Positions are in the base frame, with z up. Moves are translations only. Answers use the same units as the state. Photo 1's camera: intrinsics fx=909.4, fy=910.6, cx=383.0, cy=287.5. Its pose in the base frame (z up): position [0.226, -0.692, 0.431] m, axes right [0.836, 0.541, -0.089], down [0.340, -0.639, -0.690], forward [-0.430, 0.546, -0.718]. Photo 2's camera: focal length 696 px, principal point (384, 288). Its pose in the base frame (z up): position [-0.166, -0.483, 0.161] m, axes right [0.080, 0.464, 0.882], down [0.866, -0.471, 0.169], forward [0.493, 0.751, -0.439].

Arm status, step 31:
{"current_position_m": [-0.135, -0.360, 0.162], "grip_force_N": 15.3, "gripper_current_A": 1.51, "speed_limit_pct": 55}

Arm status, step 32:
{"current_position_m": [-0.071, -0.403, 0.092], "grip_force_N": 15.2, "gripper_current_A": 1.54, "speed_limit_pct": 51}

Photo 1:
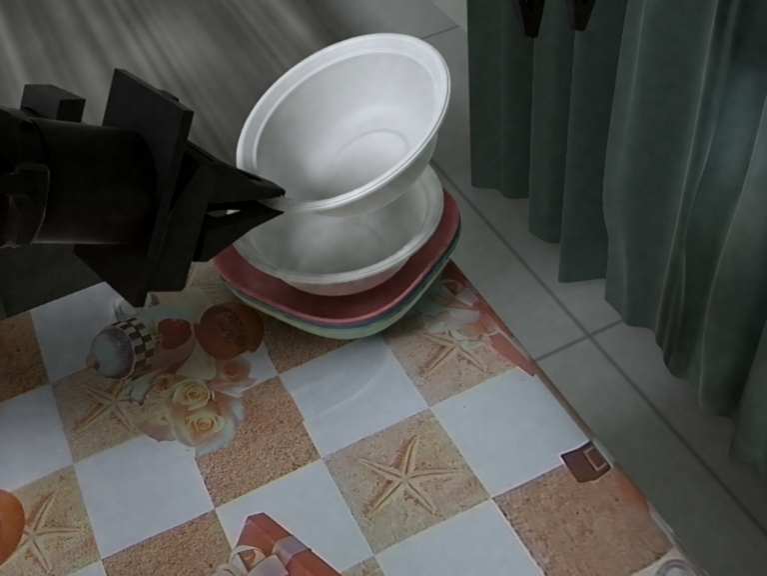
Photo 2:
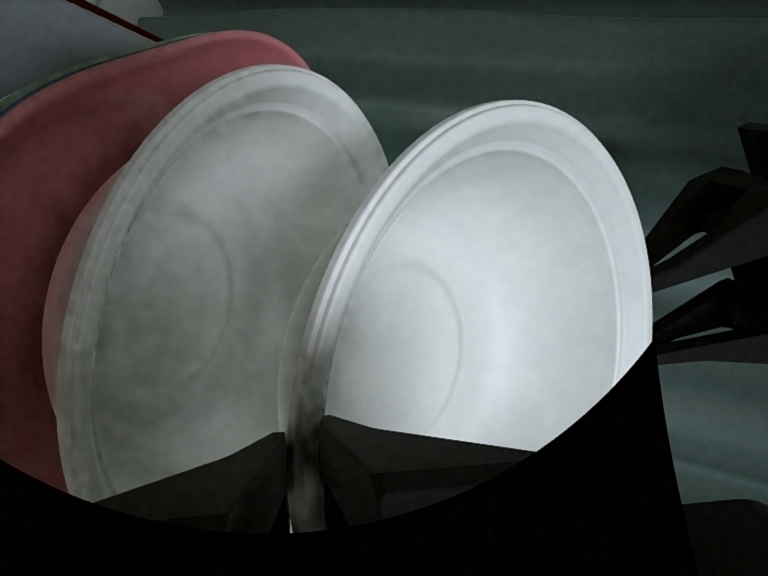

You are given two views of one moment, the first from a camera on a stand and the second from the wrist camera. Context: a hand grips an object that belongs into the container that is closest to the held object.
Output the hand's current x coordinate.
-0.071 m

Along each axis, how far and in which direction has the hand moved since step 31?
[0.064, -0.043, -0.070]

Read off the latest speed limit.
51%

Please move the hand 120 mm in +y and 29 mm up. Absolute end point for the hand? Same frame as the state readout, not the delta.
[-0.071, -0.283, 0.121]
